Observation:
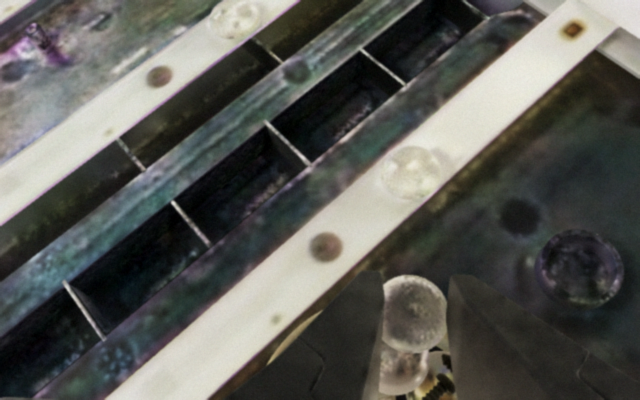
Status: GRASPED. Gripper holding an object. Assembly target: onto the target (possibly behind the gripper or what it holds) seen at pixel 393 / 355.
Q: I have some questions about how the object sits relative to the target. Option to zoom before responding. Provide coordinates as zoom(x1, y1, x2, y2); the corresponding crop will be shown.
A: zoom(310, 170, 540, 400)
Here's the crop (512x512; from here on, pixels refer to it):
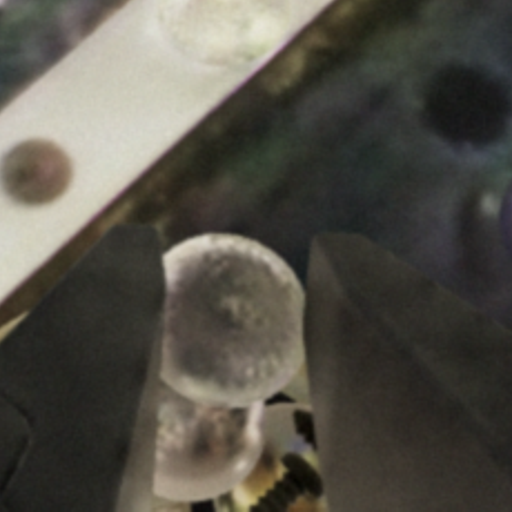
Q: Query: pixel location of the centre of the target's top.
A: x=186, y=412
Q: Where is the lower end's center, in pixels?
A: x=222, y=320
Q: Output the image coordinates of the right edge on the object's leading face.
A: x=308, y=319
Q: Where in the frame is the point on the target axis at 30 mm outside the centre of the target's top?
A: x=198, y=346
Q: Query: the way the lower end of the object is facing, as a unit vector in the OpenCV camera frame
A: [0.02, 0.36, 0.93]
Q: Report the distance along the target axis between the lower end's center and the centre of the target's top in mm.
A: Unclear from nearly end-on: about 0 to 13 mm. A side view would help.
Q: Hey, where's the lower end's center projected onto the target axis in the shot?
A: x=188, y=397
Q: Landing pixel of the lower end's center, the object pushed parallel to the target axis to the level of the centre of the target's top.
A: x=217, y=340
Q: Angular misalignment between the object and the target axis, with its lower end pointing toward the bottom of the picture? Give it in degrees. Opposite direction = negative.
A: -4
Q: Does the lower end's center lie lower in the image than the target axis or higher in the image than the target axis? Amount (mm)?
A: higher, 7 mm
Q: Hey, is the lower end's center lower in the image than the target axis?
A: no
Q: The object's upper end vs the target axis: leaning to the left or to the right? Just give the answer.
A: right
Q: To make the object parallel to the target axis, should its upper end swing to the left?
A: yes
